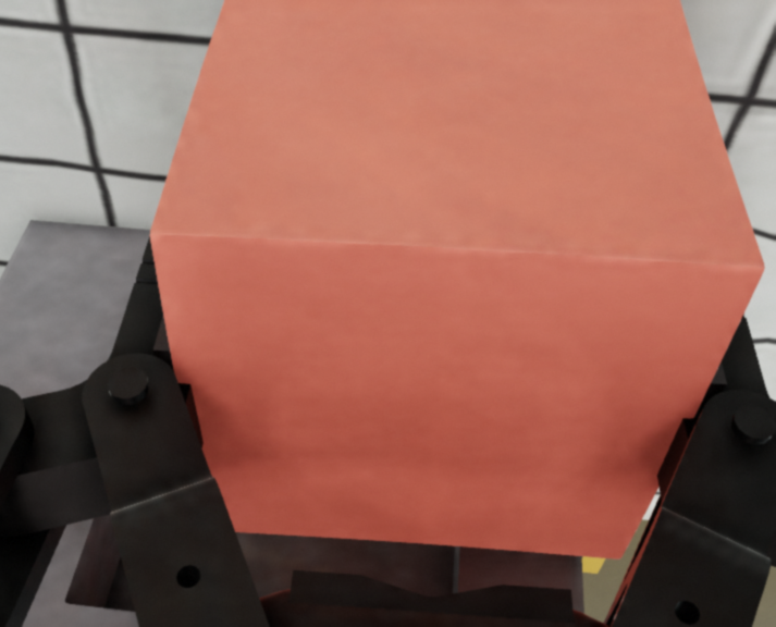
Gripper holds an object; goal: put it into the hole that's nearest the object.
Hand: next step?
Twist the object 3° clockwise, as seen from its tail end. Move the object 26.5 mm left and 2.9 mm towards the camera. Then push it straight in.
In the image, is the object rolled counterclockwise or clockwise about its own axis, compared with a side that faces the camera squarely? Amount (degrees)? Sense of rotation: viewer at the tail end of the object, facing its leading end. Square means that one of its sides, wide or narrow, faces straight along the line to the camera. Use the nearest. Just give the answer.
2° counterclockwise
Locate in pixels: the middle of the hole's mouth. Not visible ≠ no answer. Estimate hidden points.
[290, 454]
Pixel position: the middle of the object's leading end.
[421, 381]
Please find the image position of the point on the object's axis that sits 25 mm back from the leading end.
[429, 292]
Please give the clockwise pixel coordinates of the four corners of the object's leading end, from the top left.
[269, 246], [584, 264], [623, 562], [211, 532]
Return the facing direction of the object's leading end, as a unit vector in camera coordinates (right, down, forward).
[0.00, 0.67, 0.74]
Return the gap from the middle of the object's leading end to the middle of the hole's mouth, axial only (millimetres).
20.3
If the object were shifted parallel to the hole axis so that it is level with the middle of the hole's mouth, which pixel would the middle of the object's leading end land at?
[417, 439]
